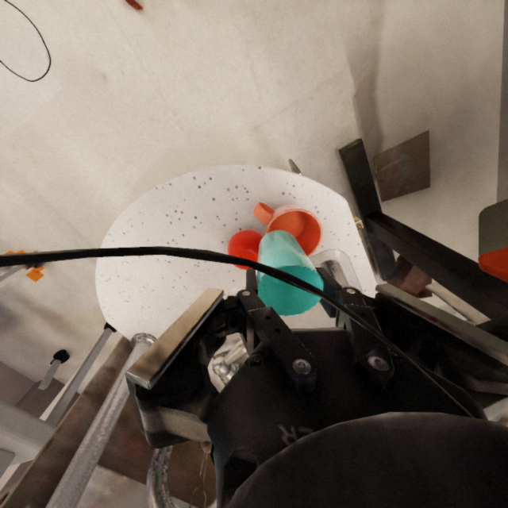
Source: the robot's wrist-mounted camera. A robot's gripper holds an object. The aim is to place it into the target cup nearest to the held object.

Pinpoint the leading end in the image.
(277, 246)
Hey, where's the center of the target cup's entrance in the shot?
(293, 237)
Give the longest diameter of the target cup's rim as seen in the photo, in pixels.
55
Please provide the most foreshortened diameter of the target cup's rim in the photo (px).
48
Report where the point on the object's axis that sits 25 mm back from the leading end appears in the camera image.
(281, 261)
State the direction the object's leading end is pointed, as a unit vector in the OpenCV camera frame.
[-0.02, -0.53, 0.85]
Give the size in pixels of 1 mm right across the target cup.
1.0
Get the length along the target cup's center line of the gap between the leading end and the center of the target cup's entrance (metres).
0.0111
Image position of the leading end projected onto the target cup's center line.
(295, 241)
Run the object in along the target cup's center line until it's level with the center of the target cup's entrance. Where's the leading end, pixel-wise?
(276, 242)
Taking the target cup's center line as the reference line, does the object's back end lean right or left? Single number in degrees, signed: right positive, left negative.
0
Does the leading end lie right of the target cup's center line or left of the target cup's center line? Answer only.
Left
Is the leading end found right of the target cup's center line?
No
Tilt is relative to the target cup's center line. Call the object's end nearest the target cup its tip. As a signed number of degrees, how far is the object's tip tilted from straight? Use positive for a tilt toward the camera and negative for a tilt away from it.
+4°
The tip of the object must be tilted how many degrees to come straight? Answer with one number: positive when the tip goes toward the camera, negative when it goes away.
-4°
